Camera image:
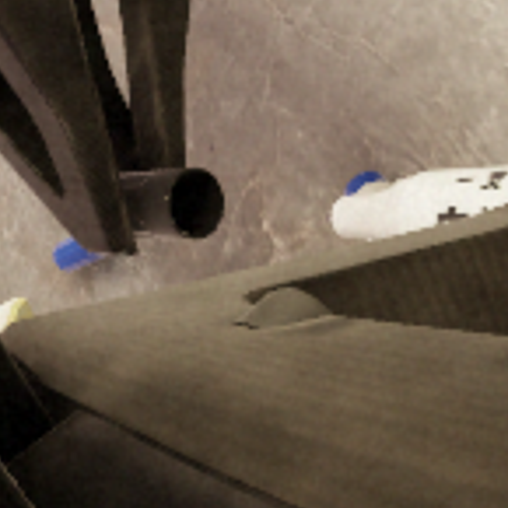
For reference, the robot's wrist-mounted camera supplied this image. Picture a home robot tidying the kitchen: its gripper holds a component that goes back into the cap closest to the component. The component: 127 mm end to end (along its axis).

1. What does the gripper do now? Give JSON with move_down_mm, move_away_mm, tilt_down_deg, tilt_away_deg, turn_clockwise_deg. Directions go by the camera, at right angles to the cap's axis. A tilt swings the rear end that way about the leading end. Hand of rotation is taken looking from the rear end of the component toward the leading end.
{"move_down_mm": -2.6, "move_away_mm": -2.8, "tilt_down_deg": 0, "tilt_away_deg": 7, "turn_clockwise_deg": 0}

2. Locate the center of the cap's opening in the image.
[196, 203]

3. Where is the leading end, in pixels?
[328, 216]

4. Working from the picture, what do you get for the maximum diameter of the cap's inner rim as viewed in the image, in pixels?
64 px

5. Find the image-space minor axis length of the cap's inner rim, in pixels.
50 px

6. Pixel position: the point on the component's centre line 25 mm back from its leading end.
[436, 217]

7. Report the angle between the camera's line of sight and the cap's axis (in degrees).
37°

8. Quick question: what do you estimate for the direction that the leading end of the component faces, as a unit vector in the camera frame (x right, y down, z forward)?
[-0.60, 0.02, 0.80]

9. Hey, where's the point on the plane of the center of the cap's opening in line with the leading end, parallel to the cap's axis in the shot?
[208, 216]

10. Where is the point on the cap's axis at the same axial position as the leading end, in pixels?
[316, 201]
